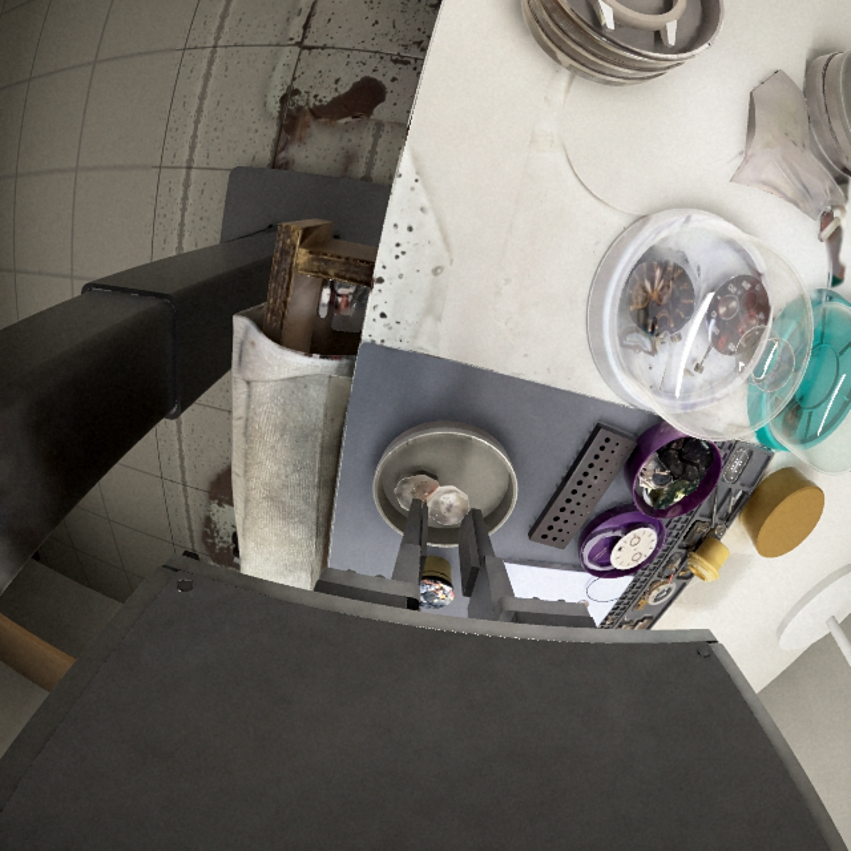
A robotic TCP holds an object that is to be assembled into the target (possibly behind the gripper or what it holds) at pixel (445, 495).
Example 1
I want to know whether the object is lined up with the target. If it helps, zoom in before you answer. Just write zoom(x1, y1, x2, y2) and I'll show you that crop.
zoom(350, 350, 590, 590)
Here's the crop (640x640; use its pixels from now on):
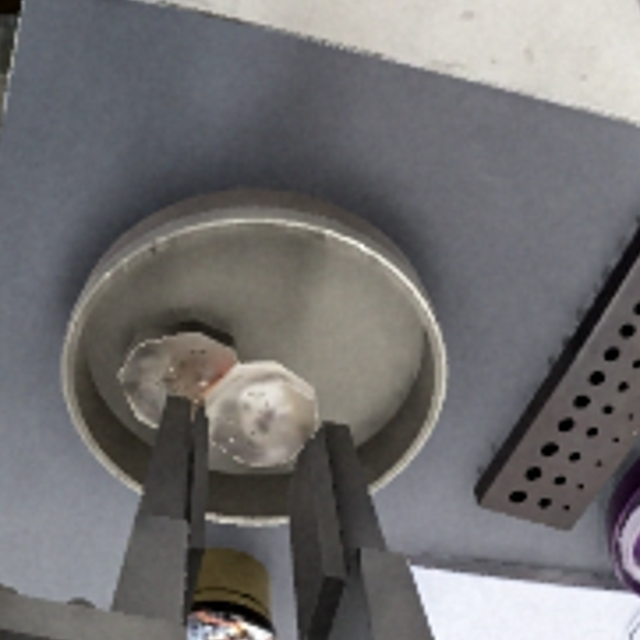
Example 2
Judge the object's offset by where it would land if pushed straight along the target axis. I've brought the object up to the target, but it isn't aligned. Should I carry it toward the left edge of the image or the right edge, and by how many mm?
The left edge, 1.3 mm
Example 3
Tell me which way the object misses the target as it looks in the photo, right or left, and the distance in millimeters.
Right, 1.3 millimeters
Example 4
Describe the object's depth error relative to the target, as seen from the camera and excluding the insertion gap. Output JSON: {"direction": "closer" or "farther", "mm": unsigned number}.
{"direction": "closer", "mm": 10.3}
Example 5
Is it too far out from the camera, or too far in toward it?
Too far in toward the camera, 10.3 mm.
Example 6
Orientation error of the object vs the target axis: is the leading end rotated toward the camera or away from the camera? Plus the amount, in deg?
away, 4 degrees
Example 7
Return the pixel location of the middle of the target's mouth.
x=254, y=388
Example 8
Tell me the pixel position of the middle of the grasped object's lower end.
x=261, y=407
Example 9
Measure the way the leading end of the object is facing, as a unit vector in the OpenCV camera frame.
[0.04, -0.41, 0.91]
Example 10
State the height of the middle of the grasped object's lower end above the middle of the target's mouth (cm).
1.83 cm
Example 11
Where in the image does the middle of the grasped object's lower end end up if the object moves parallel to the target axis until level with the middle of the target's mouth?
x=261, y=341
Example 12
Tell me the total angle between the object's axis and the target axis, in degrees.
4 degrees
